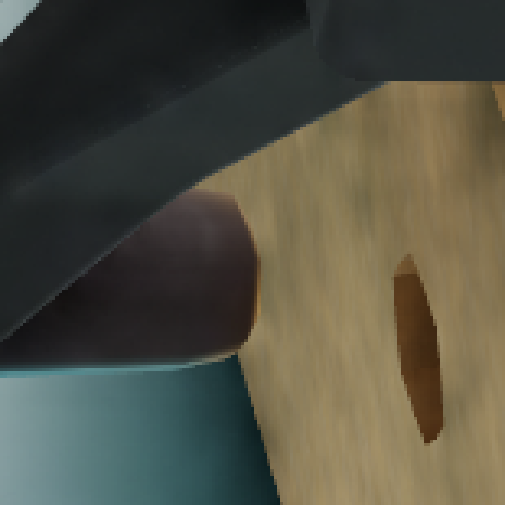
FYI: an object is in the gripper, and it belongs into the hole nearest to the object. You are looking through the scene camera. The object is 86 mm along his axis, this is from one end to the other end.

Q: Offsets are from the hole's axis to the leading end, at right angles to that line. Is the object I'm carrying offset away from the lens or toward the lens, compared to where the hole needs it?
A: It's offset away from the lens.
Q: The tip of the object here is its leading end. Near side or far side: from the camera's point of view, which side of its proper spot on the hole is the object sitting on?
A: Far side
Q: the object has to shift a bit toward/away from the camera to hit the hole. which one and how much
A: toward, 2.9 mm
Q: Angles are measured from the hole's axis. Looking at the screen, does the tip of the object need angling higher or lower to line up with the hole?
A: Higher
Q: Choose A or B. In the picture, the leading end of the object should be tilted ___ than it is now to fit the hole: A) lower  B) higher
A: B
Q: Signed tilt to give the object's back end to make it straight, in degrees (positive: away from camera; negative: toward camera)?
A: +4.8°
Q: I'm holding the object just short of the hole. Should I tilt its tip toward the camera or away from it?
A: Toward the camera.
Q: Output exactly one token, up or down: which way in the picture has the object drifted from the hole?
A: up
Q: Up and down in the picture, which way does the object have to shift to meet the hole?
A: Down
